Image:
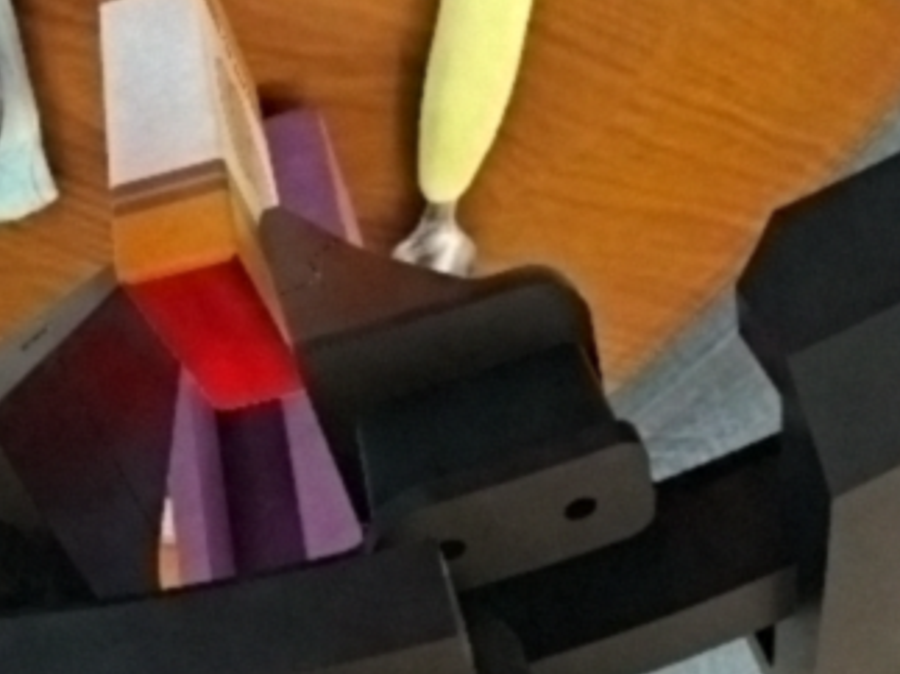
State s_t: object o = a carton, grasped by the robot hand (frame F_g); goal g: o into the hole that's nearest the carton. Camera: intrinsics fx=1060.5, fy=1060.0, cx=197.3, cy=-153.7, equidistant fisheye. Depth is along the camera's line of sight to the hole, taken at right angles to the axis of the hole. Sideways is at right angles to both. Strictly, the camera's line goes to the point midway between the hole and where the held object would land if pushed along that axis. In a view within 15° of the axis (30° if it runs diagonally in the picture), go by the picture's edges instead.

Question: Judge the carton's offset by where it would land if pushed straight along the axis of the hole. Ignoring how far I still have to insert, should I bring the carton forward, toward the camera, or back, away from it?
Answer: I should bring it forward.
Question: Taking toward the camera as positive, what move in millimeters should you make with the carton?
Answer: 20.2 mm
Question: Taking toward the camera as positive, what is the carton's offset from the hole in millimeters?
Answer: -20.2 mm
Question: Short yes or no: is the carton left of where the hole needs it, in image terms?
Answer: No
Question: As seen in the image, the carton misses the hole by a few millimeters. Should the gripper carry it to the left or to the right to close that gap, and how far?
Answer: To the left, 20.4 mm
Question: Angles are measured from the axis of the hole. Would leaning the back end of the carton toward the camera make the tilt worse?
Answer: No
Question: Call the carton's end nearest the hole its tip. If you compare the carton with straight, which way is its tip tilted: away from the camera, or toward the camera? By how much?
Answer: Toward the camera, 3 degrees
